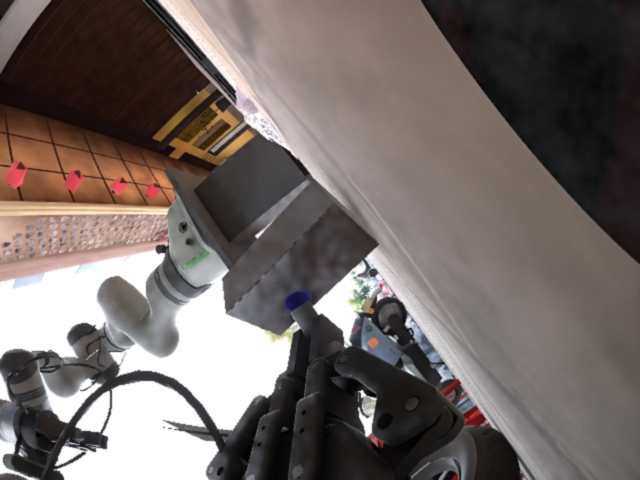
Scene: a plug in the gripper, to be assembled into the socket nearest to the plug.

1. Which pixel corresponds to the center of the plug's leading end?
(299, 305)

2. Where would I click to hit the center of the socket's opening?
(297, 300)

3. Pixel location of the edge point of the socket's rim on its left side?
(286, 305)

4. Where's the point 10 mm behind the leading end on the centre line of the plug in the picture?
(307, 318)

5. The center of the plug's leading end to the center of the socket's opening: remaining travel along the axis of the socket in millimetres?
3.0 mm

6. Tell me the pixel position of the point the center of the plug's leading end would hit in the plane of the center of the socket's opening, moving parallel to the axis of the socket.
(298, 302)

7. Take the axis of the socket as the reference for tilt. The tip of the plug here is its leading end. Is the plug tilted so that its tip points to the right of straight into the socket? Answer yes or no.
no

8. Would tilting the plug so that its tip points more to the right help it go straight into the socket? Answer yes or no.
yes

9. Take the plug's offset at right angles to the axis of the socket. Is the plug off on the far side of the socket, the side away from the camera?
Yes

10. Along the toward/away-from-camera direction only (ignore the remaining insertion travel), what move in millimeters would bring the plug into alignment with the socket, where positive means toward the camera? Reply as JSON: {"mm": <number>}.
{"mm": 1.6}

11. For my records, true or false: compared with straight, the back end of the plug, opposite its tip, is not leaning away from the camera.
False

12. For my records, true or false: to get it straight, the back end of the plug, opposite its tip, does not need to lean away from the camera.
True
